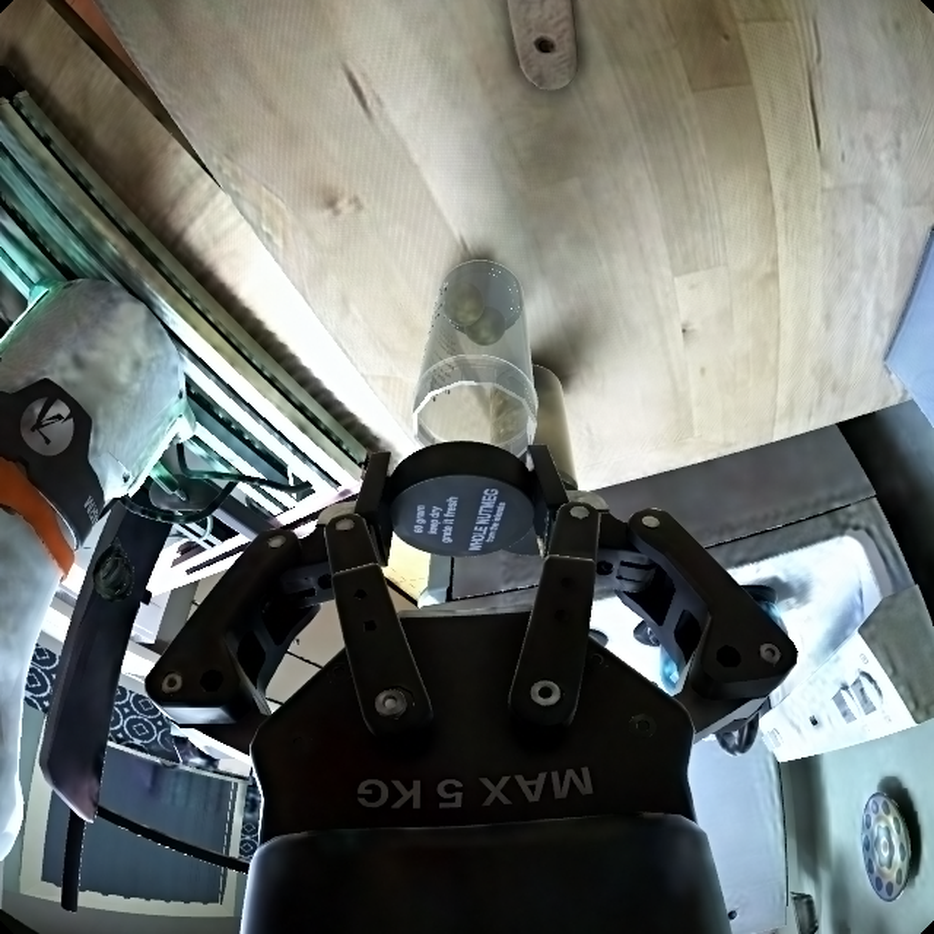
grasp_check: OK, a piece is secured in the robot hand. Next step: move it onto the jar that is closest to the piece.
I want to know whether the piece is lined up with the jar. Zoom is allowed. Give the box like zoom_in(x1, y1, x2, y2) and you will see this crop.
zoom_in(330, 310, 600, 580)
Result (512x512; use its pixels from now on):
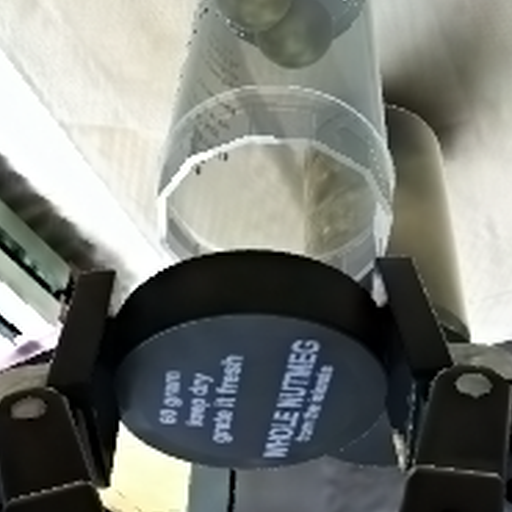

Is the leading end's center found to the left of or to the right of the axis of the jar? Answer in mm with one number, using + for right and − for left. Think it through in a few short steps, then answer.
Leading end at (249, 342), jar at (274, 229)
Gap along the axis ≈ 16.4 mm
Pushed straight on, it lands at (253, 277)
Its miss has a component of 18.5 px left
Scale that way ≈ 5.21 px/mm
Offset = 18.5 / 5.21 = 3.6 mm
Final answer: -3.6

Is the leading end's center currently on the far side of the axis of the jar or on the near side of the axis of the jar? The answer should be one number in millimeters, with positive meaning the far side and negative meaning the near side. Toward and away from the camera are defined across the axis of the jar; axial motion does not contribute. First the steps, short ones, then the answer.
Leading end at (249, 342), jar at (274, 229)
Gap along the axis ≈ 16.4 mm
Pushed straight on, it lands at (253, 277)
Its miss has a component of 49.0 px to the far side
Scale that way ≈ 3.63 px/mm
Offset = 49.0 / 3.63 = 13.5 mm
Final answer: 13.5

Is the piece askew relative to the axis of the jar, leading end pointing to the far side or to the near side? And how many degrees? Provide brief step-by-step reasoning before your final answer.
If it were straight, the piece would be seen about 52° from end-on
It's seen about 53° from end-on
Its tail end leans 53 - 52 = 1° to the far side, so its leading end points to the near side
Final answer: Near side, 1°

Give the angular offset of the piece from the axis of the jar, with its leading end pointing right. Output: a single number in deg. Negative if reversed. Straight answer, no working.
-4

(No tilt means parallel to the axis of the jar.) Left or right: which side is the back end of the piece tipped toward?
Right
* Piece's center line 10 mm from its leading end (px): (250, 387)
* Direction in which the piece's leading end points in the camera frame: [-0.03, -0.76, 0.65]
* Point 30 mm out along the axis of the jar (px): (269, 357)
